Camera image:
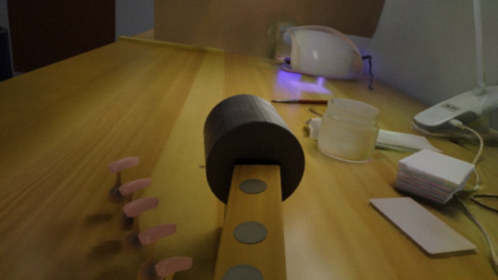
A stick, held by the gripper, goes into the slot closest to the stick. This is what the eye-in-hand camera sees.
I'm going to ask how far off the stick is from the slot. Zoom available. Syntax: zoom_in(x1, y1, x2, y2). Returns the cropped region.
zoom_in(190, 90, 380, 280)
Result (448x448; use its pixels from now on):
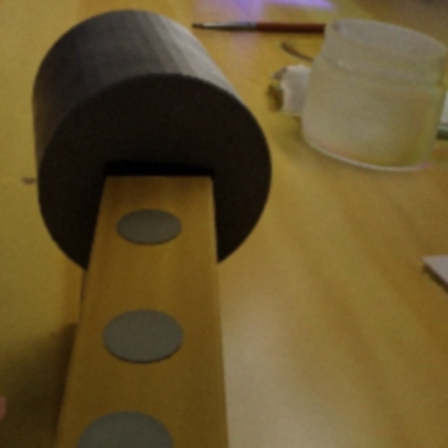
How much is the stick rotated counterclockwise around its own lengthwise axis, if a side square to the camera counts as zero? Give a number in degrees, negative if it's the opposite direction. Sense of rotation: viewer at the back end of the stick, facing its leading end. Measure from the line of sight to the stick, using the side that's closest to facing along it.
4
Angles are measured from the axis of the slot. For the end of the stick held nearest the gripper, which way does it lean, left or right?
left
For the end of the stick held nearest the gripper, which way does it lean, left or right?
left
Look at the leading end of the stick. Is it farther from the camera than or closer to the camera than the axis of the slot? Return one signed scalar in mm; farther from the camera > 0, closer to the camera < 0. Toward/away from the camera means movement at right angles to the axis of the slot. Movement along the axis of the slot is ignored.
0.2
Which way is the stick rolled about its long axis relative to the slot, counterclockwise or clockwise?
Counterclockwise
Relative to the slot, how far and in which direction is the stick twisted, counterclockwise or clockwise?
It's twisted 9° counterclockwise.
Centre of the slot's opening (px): (157, 186)
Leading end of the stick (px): (158, 194)
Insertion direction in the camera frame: [-0.15, -0.38, 0.91]
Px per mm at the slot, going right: 5.8
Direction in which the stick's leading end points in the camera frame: [0.05, -0.40, 0.91]
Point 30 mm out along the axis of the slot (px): (193, 285)
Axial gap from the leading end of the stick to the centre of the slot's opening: 2.3 mm
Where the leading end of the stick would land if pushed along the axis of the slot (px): (156, 188)
